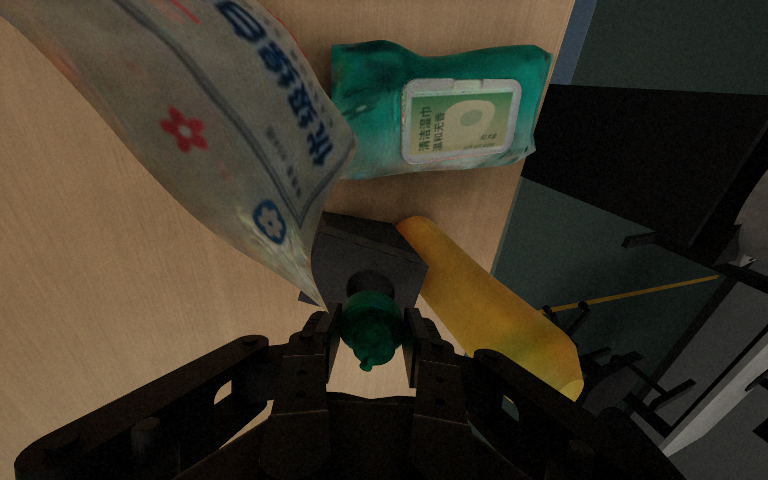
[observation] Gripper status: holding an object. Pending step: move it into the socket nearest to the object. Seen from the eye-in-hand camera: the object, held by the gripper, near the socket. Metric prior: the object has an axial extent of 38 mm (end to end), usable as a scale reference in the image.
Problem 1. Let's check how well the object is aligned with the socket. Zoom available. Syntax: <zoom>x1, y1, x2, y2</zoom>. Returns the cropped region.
<zoom>290, 200, 460, 370</zoom>
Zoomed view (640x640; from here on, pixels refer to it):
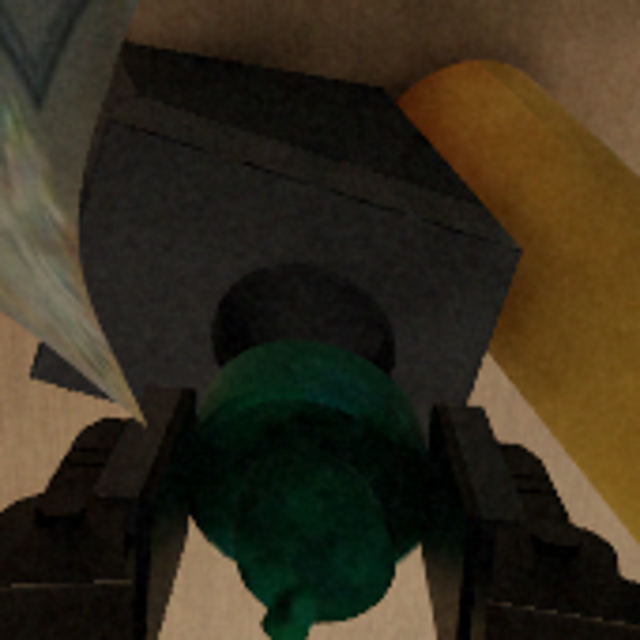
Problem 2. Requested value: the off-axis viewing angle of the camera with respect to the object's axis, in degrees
23°
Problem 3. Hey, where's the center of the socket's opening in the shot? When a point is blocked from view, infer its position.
(304, 342)
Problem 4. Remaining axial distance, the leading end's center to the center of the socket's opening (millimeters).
56.9 mm
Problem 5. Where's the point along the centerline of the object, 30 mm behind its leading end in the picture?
(313, 531)
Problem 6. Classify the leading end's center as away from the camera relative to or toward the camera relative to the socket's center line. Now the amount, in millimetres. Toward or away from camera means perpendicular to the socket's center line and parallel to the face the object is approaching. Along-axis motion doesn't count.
toward, 4.1 mm
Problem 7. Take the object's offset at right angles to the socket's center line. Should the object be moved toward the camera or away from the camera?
away from the camera
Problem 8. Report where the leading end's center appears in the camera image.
(311, 434)
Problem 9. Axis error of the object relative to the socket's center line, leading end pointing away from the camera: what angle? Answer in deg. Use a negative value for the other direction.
0
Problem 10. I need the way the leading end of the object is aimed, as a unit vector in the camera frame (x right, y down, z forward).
[-0.05, -0.15, 0.99]
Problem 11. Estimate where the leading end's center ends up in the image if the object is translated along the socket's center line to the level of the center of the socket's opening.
(307, 322)
